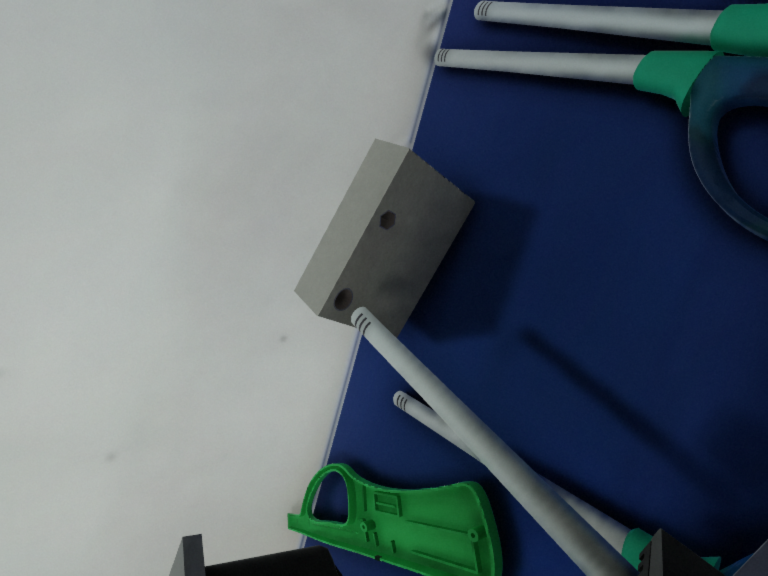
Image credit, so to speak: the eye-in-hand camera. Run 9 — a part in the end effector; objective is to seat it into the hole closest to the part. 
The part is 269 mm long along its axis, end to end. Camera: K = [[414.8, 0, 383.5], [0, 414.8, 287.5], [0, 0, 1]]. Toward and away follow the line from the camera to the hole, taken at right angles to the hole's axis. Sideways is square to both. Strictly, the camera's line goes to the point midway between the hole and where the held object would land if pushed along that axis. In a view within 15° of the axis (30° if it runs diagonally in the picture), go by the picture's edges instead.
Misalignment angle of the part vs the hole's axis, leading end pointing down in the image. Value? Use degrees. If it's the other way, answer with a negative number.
-1
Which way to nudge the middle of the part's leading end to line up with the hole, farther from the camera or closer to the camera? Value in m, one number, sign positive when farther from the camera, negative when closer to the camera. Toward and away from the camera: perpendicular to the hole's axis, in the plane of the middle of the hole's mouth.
0.005
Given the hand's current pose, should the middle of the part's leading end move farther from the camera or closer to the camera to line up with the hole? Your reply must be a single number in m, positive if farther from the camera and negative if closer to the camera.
0.005
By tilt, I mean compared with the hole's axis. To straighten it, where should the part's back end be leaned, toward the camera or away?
It should be leaned toward the camera.
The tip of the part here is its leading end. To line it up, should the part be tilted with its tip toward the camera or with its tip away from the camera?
Tilt it 7° with its tip away from the camera.
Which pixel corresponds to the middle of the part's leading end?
(357, 314)
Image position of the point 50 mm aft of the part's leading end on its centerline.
(452, 404)
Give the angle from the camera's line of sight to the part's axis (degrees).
50°
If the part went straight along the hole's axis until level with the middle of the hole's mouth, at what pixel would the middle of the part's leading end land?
(335, 293)
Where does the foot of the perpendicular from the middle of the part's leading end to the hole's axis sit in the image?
(366, 320)
